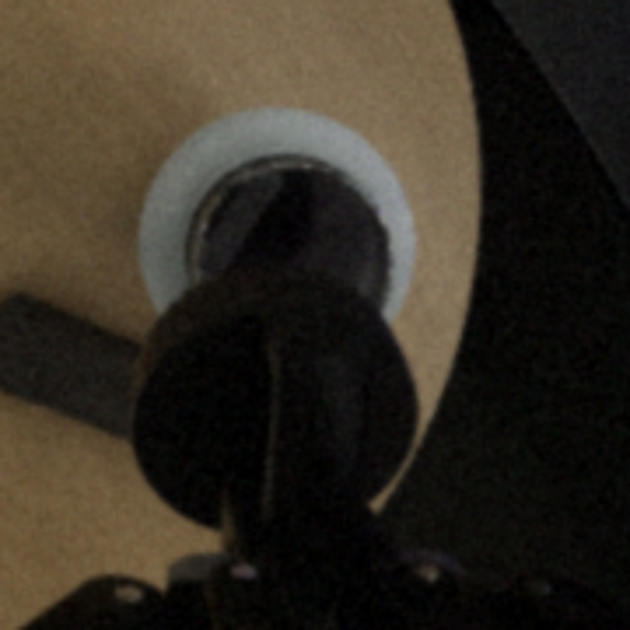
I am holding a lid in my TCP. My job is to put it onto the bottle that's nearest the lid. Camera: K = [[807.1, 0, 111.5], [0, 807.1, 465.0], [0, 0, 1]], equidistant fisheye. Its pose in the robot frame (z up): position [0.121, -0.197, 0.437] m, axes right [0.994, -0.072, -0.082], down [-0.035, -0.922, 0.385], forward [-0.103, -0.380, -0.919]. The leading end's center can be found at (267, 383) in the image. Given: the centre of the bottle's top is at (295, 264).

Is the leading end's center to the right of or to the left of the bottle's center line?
Left
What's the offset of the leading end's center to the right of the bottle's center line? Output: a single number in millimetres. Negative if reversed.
-9.3
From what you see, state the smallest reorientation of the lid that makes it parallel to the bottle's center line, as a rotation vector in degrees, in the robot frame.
[-18, -1, 0]
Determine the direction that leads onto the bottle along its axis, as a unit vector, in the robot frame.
[0.00, 0.00, -1.00]
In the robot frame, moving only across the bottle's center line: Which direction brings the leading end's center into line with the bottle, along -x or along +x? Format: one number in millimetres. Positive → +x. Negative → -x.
+11.2
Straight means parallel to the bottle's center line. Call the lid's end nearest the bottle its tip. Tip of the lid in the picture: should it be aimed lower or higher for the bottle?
lower
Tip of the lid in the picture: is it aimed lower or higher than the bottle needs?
higher
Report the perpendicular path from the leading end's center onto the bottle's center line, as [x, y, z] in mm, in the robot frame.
[11.2, 26.0, 0.0]
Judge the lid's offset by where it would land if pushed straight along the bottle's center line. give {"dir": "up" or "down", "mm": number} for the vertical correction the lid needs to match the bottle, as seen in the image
{"dir": "up", "mm": 26.7}
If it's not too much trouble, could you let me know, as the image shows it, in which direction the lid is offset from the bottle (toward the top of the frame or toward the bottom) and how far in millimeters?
Toward the bottom of the frame, 26.7 mm
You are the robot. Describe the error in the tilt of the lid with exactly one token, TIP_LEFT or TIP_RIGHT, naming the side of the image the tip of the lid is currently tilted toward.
TIP_LEFT
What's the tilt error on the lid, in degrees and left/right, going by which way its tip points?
2° left
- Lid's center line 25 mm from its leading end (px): (280, 445)
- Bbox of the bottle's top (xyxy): [192, 162, 393, 361]
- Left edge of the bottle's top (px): (191, 259)
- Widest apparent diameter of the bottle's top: 202 px
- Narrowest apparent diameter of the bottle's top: 199 px
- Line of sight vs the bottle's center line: 11 degrees
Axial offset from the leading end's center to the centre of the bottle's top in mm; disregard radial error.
Can't tell exactly from nearly end-on: roughly 20 to 44 mm. A look from the side would help.
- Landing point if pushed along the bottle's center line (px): (257, 354)
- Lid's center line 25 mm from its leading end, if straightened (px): (279, 416)
